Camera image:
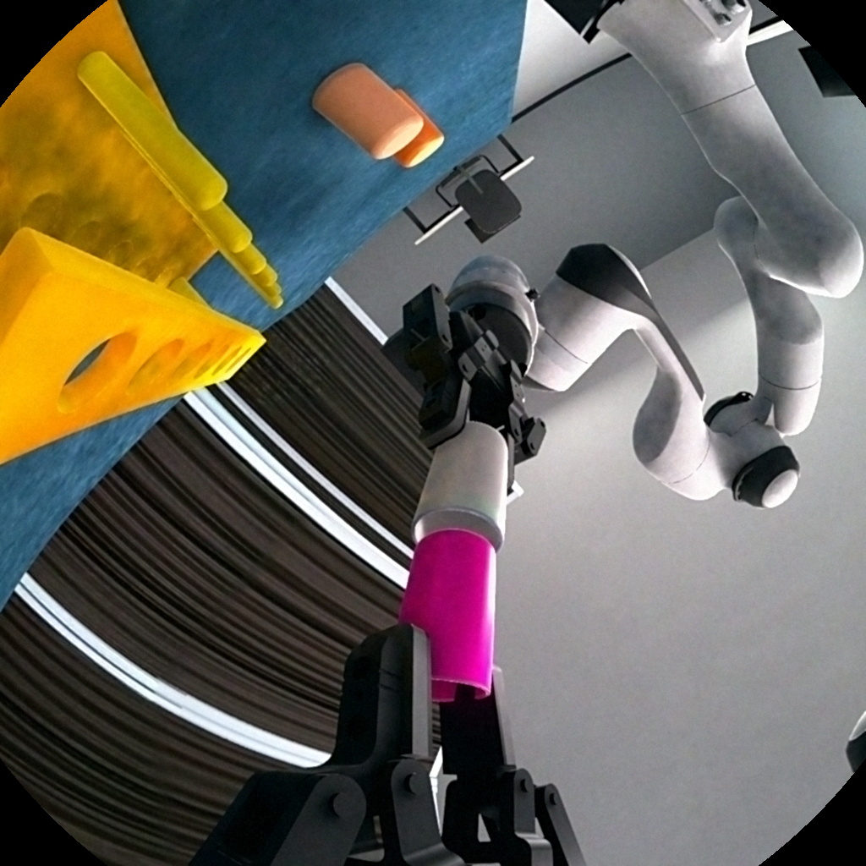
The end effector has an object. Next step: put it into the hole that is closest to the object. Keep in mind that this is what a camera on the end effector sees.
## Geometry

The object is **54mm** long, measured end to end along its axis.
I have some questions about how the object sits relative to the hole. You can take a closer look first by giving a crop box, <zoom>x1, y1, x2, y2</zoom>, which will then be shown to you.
<zoom>350, 430, 630, 710</zoom>
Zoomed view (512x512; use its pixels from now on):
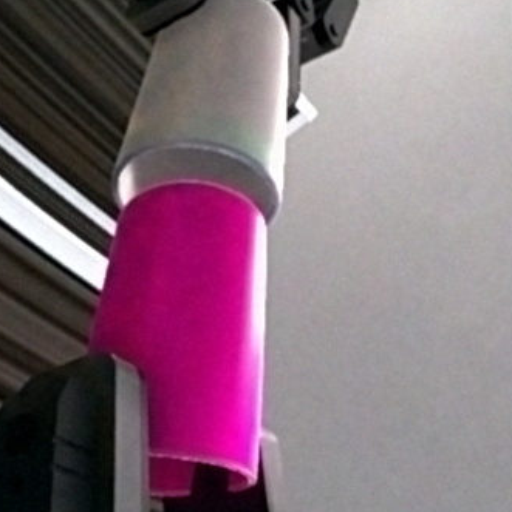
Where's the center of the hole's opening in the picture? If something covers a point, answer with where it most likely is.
[195, 199]
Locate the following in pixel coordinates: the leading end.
[193, 216]
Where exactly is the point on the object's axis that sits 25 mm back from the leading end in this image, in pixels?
[183, 325]
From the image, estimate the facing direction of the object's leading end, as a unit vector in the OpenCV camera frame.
[0.11, -0.60, 0.79]
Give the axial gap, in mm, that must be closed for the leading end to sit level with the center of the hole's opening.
5.6 mm
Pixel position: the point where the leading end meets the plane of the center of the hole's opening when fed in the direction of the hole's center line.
[196, 195]
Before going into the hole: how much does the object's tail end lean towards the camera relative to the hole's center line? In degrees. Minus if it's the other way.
0
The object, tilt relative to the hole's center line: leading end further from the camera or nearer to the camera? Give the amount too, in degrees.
0 degrees
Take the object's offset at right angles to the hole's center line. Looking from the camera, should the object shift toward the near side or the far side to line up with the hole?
Far side
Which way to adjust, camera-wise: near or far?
Far.
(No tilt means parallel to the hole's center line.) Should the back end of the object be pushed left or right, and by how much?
Left, 4°
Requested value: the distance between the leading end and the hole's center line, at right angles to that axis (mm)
1.6 mm
